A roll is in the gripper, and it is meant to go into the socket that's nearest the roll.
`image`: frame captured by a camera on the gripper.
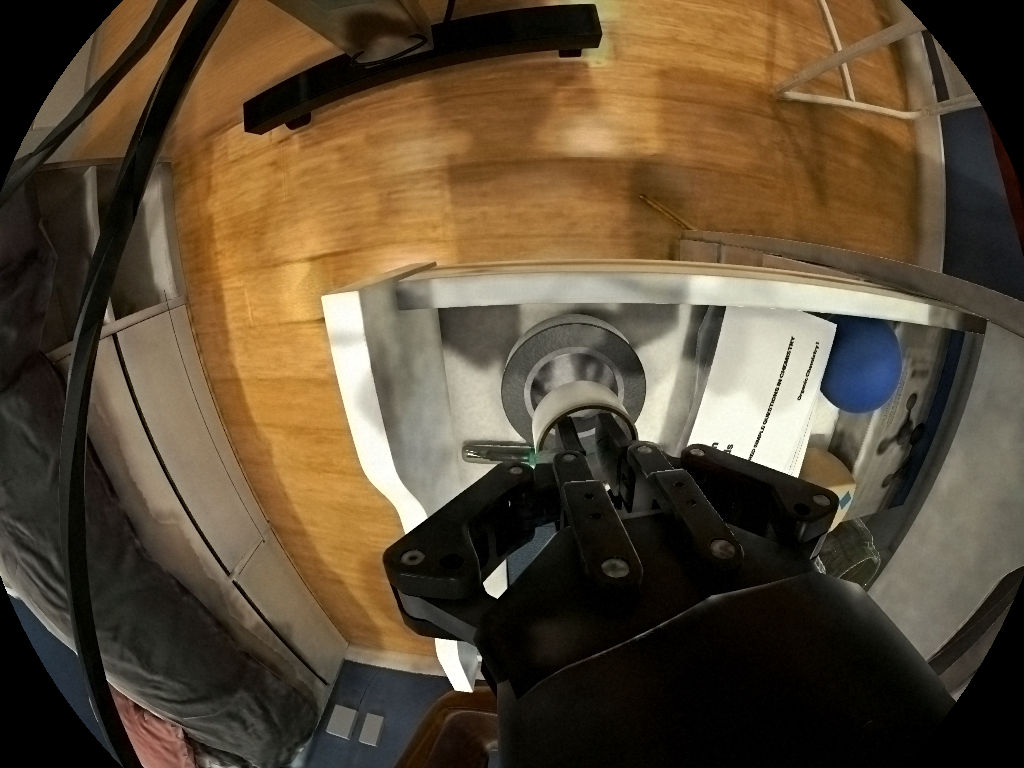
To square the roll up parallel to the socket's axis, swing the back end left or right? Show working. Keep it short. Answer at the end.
Leading end at (578,424)
20 mm back along its center line: (587,446)
If it were straight, that would be at (582,447)
The difference has a component of 4.8 px right
At about 2.33 px/mm, that's 4.8 / 2.33 = 2.1 mm
Its back end leans asin(2.1 / 20) = 6° that way, so its leading end points left
Final answer: Left
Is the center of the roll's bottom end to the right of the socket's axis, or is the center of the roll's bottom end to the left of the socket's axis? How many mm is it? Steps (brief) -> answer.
Leading end at (578,424), socket at (574,395)
Gap along the axis ≈ 31.1 mm
Pushed straight in, it lands at (574,396)
Its miss has a component of 0.0 px left
Scale that way ≈ 1.82 px/mm
Offset = 0.0 / 1.82 = 0.0 mm
Final answer: 0.0 mm
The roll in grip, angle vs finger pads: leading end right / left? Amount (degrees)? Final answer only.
0 degrees
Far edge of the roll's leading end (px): (584,461)
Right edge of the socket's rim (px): (618,388)
